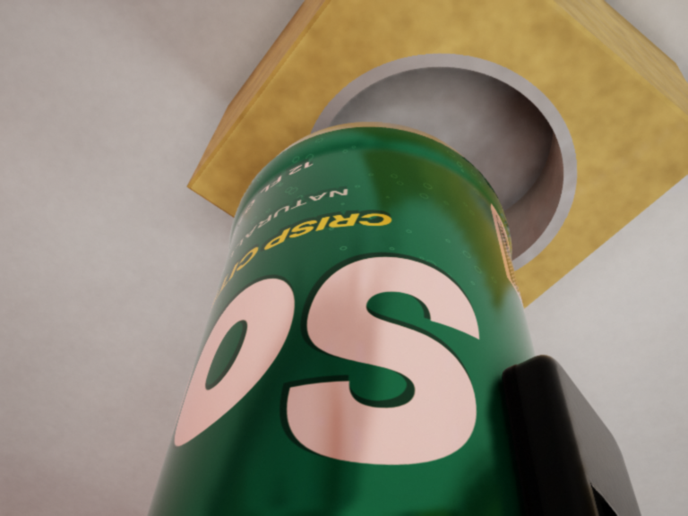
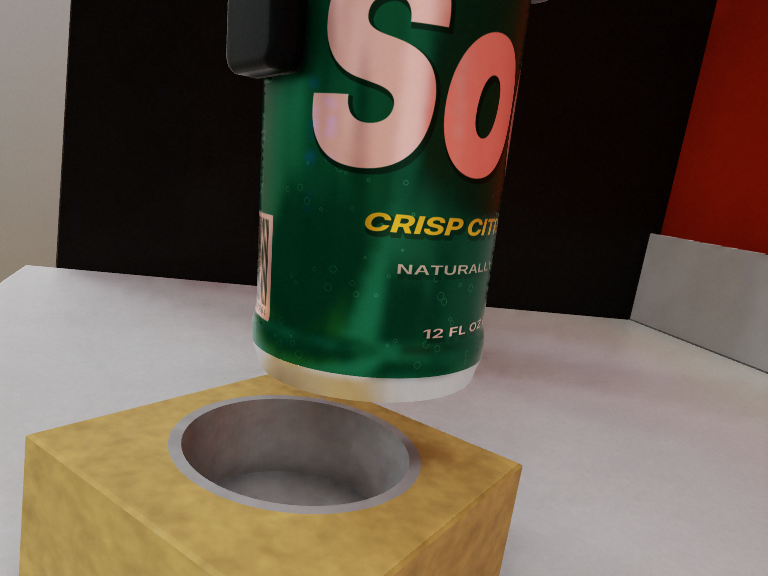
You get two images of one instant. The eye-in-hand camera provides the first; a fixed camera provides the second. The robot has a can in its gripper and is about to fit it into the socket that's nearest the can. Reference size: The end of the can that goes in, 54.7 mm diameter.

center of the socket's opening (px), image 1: (436, 183)
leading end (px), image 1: (369, 234)
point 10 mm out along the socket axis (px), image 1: (436, 207)
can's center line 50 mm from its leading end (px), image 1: (365, 415)
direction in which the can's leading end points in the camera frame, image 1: [0.04, -0.58, 0.81]
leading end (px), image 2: (366, 362)
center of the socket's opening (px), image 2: (298, 442)
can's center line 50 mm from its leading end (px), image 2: (384, 151)
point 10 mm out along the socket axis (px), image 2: (304, 405)
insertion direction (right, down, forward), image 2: [-0.15, 0.97, 0.18]
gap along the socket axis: 23 mm
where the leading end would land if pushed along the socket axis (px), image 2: (352, 451)
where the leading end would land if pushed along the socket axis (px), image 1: (378, 177)
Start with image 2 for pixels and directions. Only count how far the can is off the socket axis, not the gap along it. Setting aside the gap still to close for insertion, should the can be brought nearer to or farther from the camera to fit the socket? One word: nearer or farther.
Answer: farther
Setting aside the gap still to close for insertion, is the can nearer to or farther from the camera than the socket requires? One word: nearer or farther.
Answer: nearer
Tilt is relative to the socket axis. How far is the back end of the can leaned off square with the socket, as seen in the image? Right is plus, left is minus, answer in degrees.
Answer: -4°
